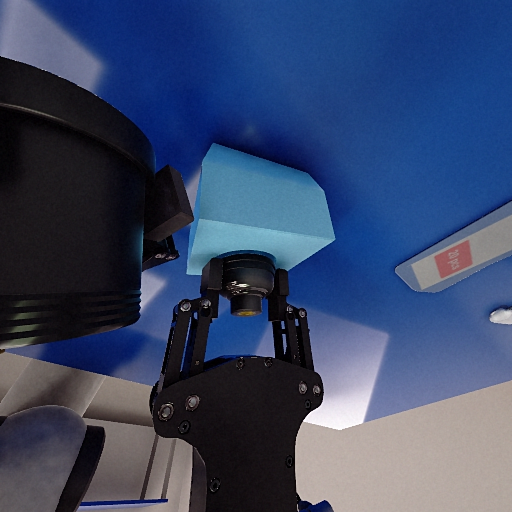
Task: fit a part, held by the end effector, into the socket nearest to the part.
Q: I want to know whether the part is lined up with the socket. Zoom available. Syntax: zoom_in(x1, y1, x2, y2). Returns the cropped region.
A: zoom_in(180, 220, 310, 350)
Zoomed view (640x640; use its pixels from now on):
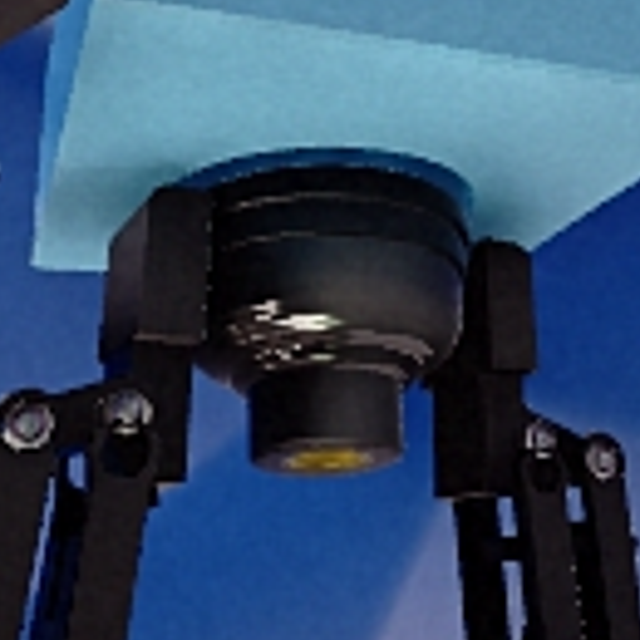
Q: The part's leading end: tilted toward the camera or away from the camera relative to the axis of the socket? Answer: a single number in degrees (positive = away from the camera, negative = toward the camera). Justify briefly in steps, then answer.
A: If it were straight, the part would be seen about 70° from end-on
It's seen about 65° from end-on
Its back end leans 70 - 65 = 5° toward the camera, so its leading end points away from the camera
So: 5
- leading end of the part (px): (319, 232)
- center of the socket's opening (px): (317, 213)
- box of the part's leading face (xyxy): [166, 160, 468, 287]
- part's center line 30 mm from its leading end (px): (326, 451)
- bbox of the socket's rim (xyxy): [155, 147, 475, 263]
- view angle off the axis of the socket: 69 deg
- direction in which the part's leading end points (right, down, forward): [-0.06, -0.88, 0.46]
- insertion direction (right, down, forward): [-0.06, -0.92, 0.39]
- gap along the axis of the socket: 1.7 mm
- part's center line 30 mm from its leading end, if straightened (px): (327, 455)
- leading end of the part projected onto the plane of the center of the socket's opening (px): (318, 221)
